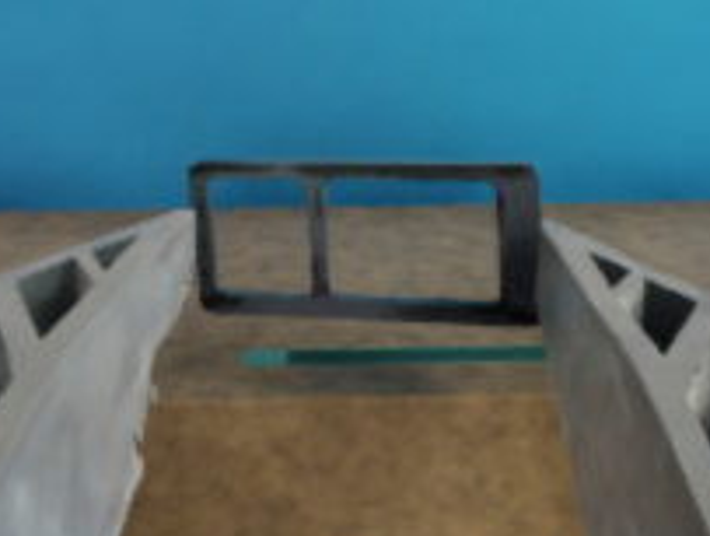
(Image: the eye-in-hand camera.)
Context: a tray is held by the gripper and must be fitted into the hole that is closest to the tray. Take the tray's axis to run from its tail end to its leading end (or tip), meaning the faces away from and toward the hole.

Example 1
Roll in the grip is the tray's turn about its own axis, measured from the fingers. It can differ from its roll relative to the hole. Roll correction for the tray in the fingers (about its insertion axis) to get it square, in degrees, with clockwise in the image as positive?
-6.6°
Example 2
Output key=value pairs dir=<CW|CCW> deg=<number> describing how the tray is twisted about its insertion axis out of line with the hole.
dir=CW deg=7.8
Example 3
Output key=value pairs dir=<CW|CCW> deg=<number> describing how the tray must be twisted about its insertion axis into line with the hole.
dir=CCW deg=7.8
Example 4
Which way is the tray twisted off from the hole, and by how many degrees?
Clockwise, 7.8°
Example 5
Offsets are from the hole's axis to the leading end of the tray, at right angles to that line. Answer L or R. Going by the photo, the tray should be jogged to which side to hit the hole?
R
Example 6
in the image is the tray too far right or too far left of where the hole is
too far left
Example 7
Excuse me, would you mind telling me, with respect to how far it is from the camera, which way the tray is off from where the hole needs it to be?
Too near the camera
